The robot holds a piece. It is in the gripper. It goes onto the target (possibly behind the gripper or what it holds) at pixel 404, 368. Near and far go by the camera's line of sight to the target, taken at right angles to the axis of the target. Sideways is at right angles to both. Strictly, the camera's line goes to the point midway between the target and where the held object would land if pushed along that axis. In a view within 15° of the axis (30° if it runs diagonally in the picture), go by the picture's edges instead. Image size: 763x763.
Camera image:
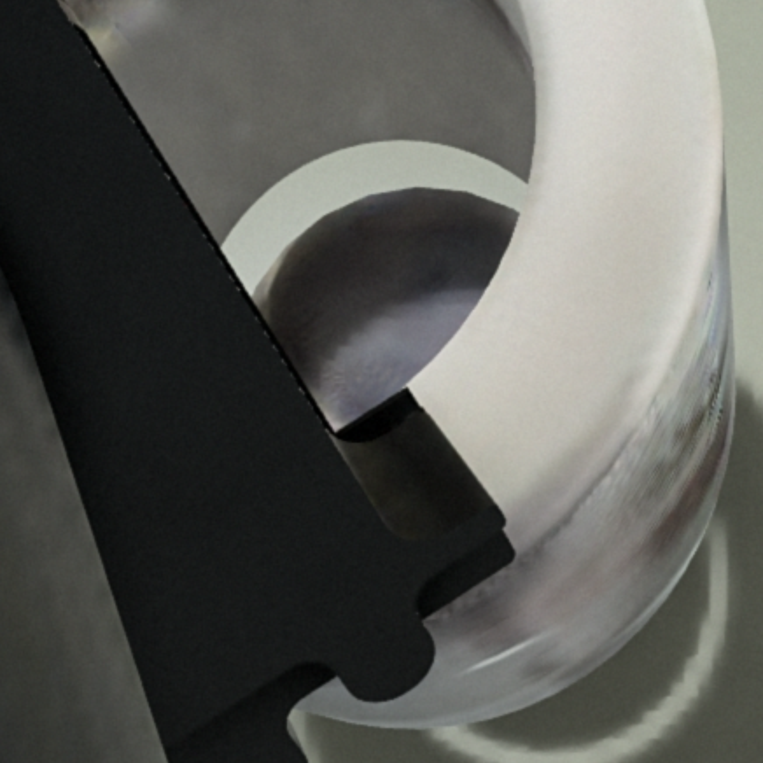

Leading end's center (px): x=394, y=353
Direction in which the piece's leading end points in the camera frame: [0.25, 0.38, 0.89]
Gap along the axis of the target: 3.4 mm
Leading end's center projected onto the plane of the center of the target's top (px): x=397, y=359
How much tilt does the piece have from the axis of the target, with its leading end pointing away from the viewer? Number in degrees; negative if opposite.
1
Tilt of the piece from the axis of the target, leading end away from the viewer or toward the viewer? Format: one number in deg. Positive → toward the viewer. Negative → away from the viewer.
-1
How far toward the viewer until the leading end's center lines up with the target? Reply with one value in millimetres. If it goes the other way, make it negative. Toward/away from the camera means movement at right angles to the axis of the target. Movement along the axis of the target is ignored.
2.1
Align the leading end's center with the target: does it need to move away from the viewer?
No
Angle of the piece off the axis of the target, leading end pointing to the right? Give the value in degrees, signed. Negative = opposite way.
1
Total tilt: 1°
